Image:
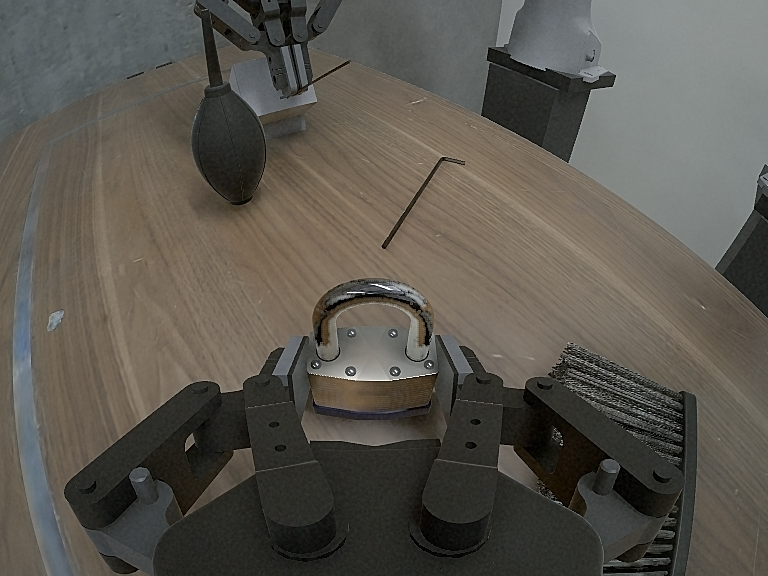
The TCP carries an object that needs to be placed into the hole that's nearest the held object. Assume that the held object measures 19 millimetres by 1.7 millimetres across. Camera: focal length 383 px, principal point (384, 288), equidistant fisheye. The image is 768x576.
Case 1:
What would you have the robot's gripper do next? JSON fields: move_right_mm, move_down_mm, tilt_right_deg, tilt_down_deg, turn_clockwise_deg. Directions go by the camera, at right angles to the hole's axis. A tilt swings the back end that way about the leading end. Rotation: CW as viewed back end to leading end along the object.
{"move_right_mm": -2.7, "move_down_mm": 0.3, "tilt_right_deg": -6, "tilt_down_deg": -4, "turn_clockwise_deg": 16}

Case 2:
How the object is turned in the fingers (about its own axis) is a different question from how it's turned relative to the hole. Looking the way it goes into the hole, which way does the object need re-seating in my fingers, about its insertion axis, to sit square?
Clockwise

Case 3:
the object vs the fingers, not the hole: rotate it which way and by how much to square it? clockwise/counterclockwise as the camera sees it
clockwise, 17°
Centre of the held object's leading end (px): (295, 93)
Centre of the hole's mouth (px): (290, 95)
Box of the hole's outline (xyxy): [279, 91, 301, 99]
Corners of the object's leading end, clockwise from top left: (285, 97), (304, 87), (304, 89), (286, 99)
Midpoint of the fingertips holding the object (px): (293, 84)
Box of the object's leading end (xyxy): [285, 87, 304, 99]
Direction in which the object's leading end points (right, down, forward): [-0.52, -0.26, 0.81]
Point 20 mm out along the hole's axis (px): (296, 88)
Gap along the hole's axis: 5.9 mm
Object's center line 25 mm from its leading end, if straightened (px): (302, 84)
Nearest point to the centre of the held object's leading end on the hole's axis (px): (292, 93)
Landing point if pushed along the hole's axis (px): (293, 95)
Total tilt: 7°
